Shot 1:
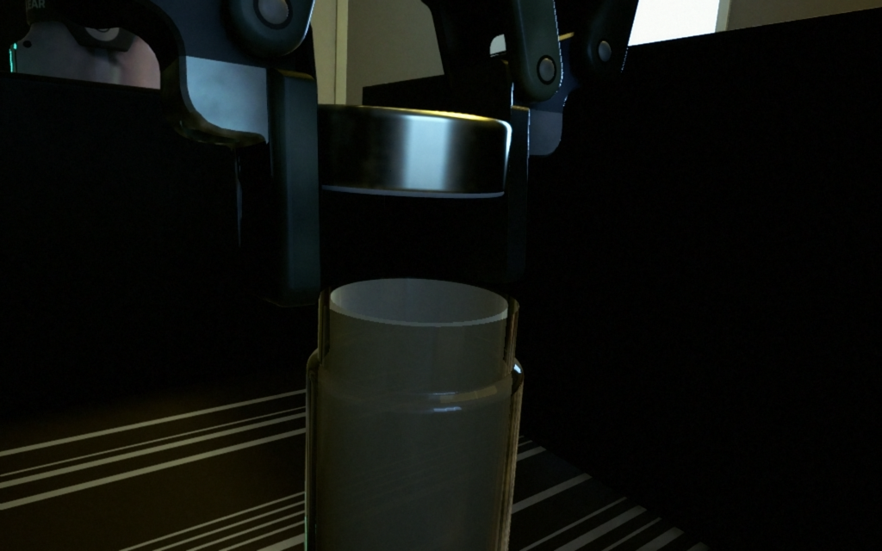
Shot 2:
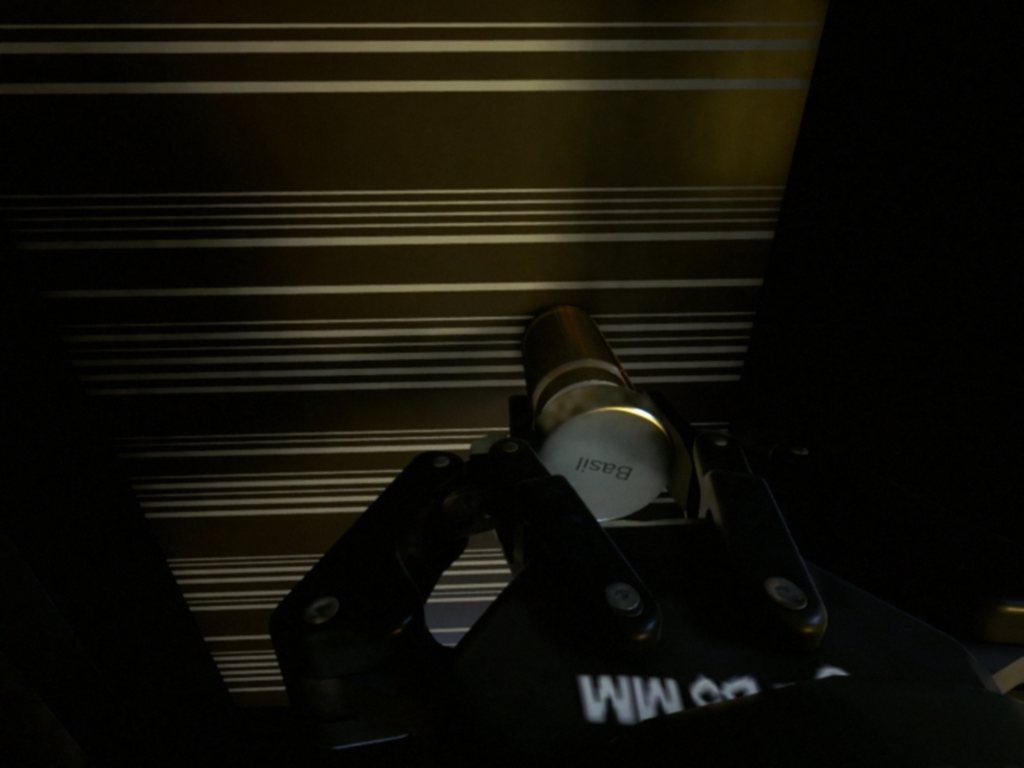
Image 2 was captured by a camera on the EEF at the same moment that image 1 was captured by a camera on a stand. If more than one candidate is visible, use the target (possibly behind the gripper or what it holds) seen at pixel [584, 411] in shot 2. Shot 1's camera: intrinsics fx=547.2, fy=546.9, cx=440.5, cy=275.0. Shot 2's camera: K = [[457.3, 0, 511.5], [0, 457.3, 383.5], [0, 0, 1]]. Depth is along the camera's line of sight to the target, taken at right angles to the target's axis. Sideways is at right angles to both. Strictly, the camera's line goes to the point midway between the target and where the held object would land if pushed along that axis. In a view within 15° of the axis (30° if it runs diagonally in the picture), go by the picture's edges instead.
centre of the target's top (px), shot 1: [416, 354]
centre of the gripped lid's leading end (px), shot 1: [393, 186]
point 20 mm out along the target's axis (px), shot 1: [421, 258]
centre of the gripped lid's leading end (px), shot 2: [595, 442]
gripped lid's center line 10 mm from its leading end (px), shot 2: [601, 461]
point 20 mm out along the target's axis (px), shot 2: [593, 438]
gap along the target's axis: 33.4 mm
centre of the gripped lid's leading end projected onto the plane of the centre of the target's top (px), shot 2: [578, 395]
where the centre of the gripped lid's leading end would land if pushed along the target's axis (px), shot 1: [387, 345]

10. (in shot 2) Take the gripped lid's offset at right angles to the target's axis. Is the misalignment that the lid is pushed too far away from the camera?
No

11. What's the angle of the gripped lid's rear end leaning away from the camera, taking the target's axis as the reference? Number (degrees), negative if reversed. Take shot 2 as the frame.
1

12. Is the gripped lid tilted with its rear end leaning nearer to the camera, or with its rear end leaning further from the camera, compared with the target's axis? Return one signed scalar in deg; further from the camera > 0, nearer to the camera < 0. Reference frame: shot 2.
1
